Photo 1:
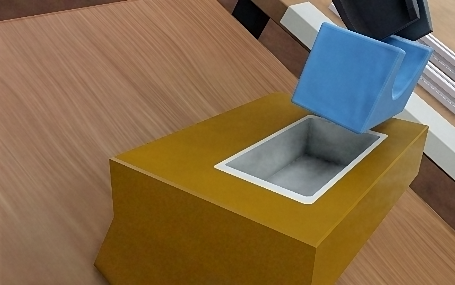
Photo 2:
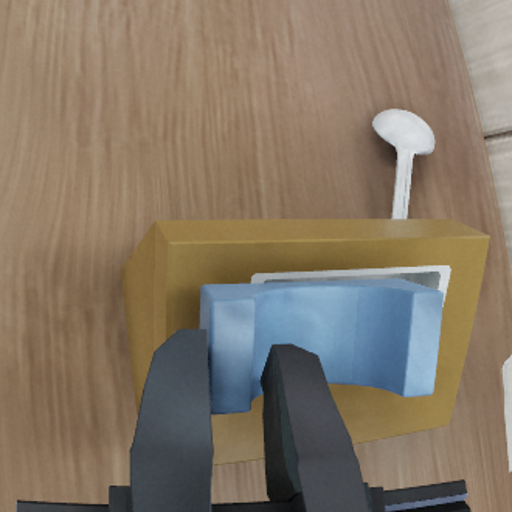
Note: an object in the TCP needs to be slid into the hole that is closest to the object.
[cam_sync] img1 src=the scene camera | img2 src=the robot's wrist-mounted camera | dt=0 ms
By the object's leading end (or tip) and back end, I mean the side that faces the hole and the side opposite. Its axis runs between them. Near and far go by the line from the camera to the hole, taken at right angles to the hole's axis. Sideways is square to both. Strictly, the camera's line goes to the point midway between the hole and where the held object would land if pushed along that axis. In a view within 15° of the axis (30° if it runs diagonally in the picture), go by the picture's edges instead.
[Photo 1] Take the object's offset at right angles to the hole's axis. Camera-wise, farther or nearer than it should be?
Farther
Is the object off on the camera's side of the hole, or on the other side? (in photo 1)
the other side
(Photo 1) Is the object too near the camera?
No
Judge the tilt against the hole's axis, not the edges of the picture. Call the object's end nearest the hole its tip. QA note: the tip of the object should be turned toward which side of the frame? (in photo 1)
Right
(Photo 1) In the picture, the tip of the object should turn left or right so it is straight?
right
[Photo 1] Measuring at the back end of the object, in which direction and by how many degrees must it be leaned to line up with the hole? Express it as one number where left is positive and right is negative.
+13.2°
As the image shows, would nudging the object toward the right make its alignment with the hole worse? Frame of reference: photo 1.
Yes
